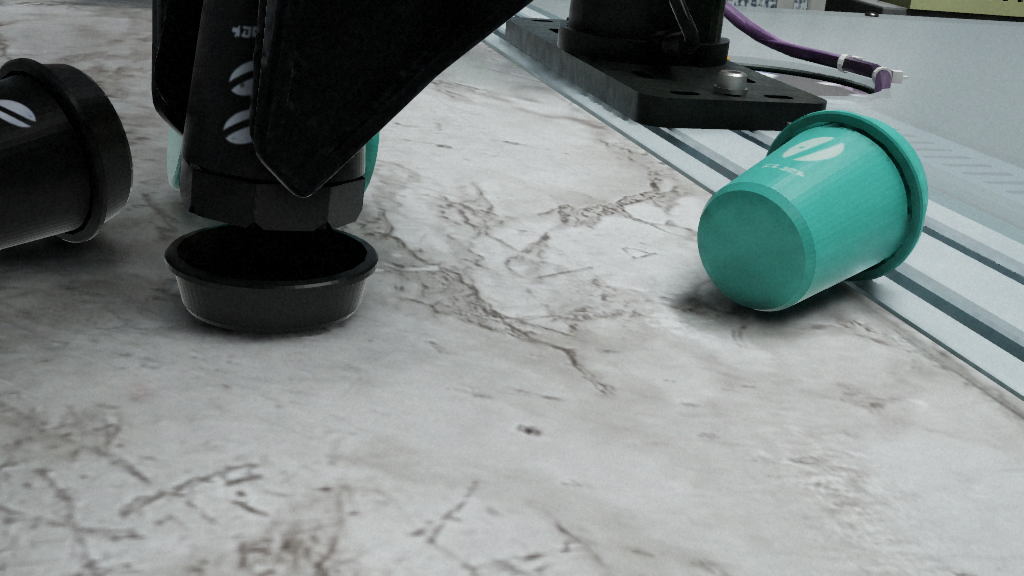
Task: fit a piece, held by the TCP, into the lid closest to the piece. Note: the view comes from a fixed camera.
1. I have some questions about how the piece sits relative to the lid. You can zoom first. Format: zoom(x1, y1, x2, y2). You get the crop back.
zoom(150, 60, 530, 440)
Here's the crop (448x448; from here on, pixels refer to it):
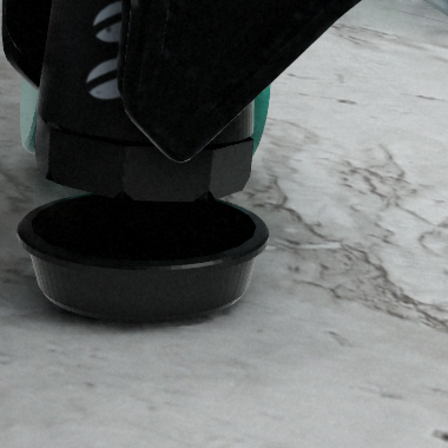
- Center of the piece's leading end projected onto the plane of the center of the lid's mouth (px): [141, 224]
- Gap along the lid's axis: 8 mm
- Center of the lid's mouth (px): [145, 224]
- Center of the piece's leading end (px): [141, 174]

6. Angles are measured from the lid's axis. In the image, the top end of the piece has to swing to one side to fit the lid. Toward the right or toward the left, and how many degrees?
Toward the left, 4°
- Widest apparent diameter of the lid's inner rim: 224 px
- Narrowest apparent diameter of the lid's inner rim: 69 px

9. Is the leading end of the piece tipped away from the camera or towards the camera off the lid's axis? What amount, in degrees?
Towards, 2°

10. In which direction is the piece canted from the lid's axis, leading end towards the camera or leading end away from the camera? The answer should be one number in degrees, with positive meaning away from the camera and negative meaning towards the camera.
-2

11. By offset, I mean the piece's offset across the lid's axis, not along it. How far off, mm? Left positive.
1 mm

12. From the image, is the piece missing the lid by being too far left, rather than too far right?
Yes
